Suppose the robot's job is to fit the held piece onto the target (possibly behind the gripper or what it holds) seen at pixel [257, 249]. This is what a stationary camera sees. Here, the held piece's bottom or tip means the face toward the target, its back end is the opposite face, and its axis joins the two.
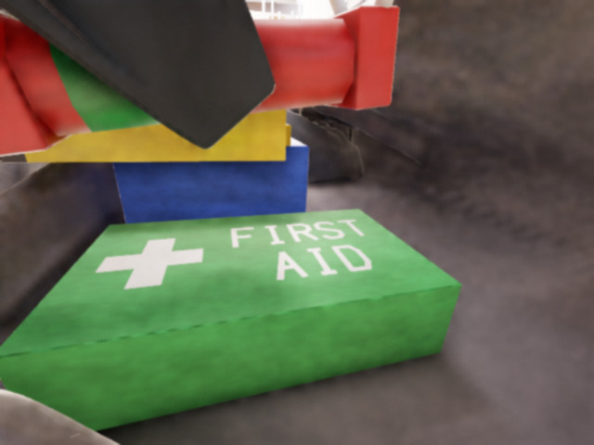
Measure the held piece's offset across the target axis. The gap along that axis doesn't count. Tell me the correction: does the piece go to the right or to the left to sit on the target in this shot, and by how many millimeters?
To the right, 8.4 millimeters

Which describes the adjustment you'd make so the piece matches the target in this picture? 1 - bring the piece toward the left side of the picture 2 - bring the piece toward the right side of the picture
2

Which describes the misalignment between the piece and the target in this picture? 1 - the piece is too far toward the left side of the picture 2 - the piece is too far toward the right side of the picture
1

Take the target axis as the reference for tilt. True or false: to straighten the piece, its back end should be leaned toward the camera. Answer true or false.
false

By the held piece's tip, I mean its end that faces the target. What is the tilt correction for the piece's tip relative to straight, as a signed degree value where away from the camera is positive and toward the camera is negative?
-5°

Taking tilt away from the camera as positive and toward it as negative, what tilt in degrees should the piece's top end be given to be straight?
+5°

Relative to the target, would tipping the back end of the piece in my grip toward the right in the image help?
Yes
